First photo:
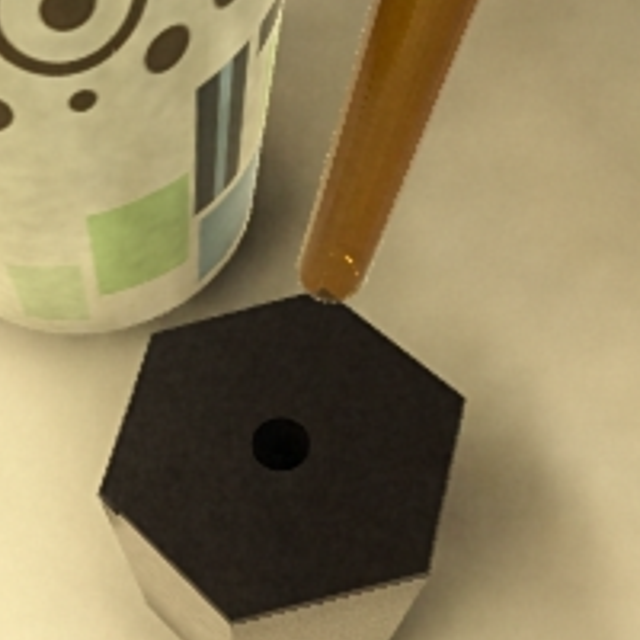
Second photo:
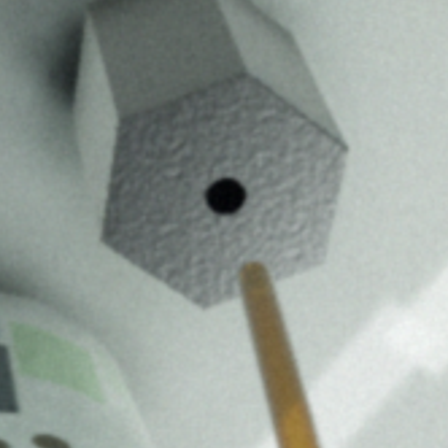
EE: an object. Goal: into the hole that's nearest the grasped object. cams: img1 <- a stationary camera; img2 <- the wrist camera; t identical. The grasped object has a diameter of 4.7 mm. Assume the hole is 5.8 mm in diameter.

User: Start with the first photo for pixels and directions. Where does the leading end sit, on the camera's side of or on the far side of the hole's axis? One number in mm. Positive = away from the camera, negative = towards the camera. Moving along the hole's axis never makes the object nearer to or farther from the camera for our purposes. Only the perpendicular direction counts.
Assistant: -0.6

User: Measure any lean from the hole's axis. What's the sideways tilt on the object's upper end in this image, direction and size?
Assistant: Right, 7°

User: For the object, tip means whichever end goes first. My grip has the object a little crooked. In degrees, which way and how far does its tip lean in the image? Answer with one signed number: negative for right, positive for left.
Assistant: 7°
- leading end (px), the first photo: x=329, y=277
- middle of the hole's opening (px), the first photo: x=280, y=444
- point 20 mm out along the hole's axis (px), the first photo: x=286, y=338
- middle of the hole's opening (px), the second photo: x=225, y=196
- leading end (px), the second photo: x=253, y=276
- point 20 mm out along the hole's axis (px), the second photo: x=248, y=261
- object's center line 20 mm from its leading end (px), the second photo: x=270, y=338
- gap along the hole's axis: 29.1 mm
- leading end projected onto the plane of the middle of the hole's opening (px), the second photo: x=220, y=180
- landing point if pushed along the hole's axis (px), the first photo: x=307, y=451

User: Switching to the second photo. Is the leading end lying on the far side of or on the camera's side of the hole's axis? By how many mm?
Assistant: 2.7 mm to the camera's side

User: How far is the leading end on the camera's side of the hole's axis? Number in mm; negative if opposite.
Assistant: 2.7
